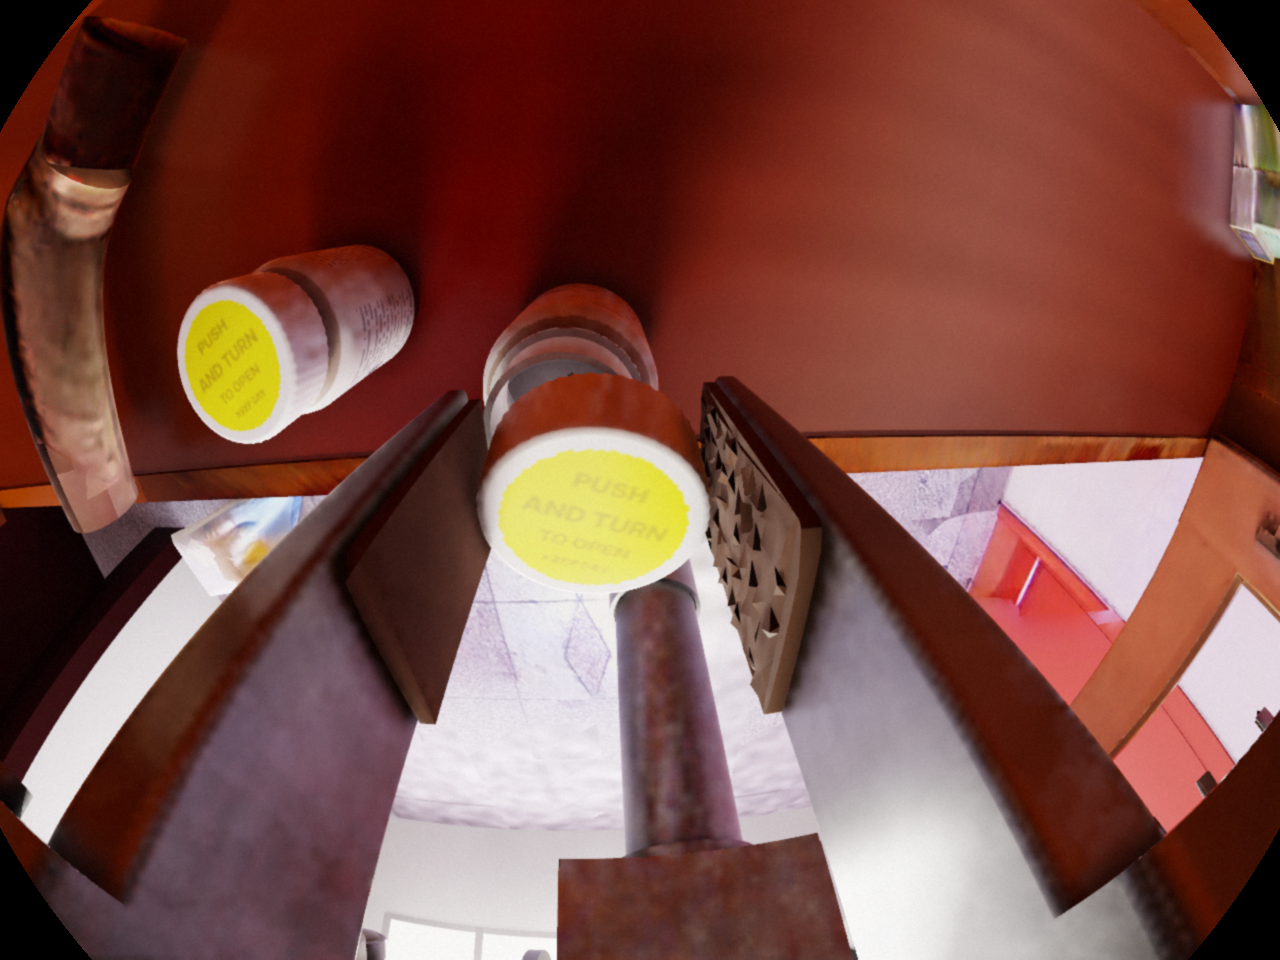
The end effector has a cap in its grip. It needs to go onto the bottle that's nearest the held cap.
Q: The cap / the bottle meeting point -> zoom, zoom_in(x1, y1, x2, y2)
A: zoom_in(400, 260, 820, 680)
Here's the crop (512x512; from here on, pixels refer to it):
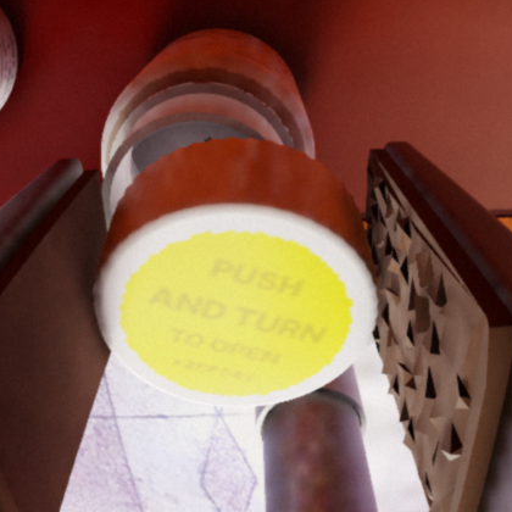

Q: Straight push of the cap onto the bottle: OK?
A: No. Tilt the cap's rear end 11° toward the camera, pivoting on its leading end. Move the cap 0.0069 m left and 0.0021 m toward the camera. Then slide it straight on.
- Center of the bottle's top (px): [196, 207]
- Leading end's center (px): [237, 251]
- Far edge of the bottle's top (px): [188, 291]
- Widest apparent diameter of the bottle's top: 195 px
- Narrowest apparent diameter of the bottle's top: 177 px
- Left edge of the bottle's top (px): [100, 196]
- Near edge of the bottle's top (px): [207, 111]
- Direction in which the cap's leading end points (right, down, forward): [-0.06, -0.64, 0.76]
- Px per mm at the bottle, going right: 6.3
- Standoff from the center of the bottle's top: 0.0096 m
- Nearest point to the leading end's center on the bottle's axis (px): [191, 232]
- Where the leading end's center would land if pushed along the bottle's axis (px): [238, 224]
